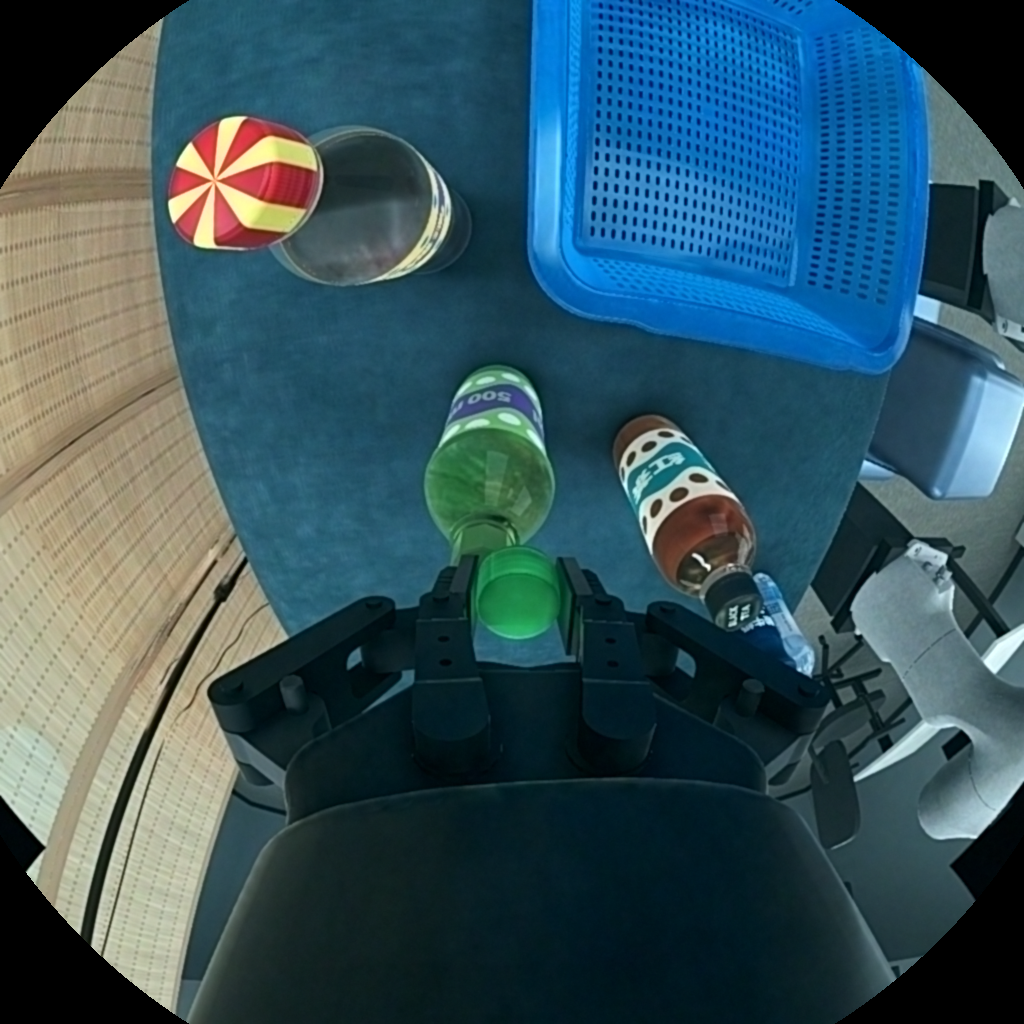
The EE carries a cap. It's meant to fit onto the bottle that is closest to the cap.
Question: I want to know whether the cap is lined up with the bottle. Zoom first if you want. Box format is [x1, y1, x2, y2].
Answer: [400, 460, 650, 710]
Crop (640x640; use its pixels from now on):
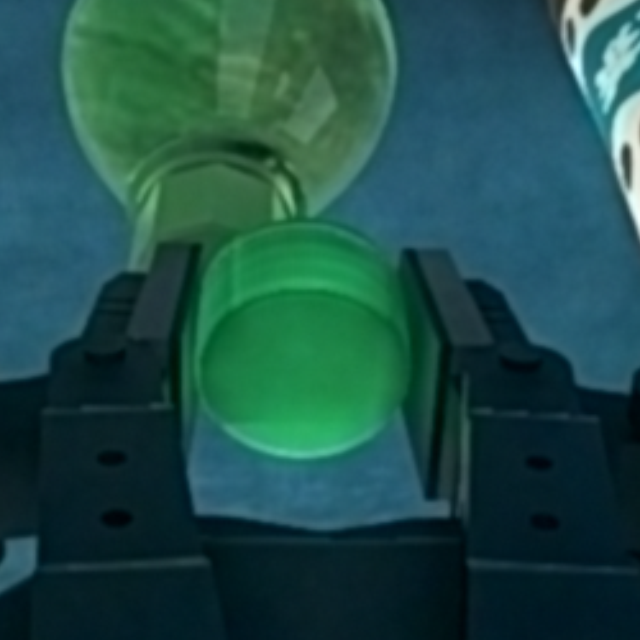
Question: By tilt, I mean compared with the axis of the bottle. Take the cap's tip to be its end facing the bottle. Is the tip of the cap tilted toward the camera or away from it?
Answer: away
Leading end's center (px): [301, 307]
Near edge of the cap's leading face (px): [307, 216]
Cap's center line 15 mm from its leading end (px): [302, 365]
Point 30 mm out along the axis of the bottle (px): [197, 437]
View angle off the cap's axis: 32°
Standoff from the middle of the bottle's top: 4.9 mm
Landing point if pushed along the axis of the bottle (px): [301, 285]
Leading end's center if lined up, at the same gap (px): [208, 307]
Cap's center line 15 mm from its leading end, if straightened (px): [303, 382]
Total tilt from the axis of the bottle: 12°
